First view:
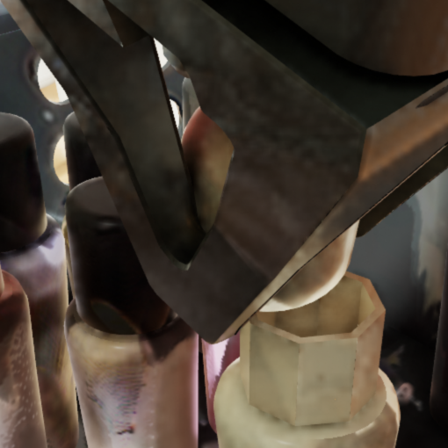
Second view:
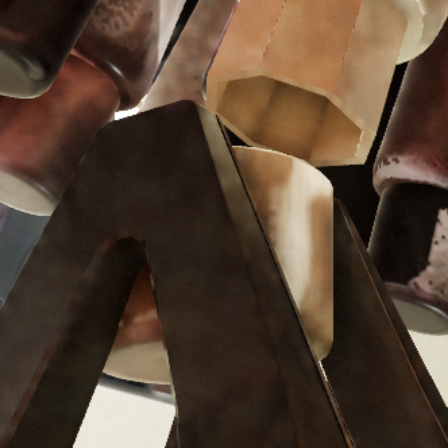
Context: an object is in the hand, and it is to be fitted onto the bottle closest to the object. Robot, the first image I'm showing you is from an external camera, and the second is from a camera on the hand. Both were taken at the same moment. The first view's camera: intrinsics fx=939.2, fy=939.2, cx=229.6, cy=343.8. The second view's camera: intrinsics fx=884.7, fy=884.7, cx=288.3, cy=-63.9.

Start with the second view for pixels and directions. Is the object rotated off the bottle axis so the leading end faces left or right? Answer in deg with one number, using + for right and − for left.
-18.2
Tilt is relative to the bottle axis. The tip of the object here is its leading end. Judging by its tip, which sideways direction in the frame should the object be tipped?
Right
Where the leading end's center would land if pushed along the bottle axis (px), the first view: [262, 285]
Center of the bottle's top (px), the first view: [311, 300]
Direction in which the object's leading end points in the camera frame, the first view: [-0.06, 0.57, 0.82]
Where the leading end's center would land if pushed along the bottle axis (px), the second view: [243, 130]
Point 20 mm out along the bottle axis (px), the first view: [318, 183]
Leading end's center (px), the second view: [221, 186]
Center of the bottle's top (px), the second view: [287, 121]
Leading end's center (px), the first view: [263, 242]
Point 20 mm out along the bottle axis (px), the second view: [229, 282]
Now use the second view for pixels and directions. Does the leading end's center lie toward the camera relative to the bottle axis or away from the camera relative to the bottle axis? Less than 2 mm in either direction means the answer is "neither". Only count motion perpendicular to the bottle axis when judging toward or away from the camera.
Away
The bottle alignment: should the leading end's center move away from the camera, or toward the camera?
Toward
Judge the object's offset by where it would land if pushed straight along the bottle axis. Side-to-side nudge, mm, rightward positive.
4.7 mm
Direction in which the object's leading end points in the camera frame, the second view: [-0.01, -0.79, 0.62]
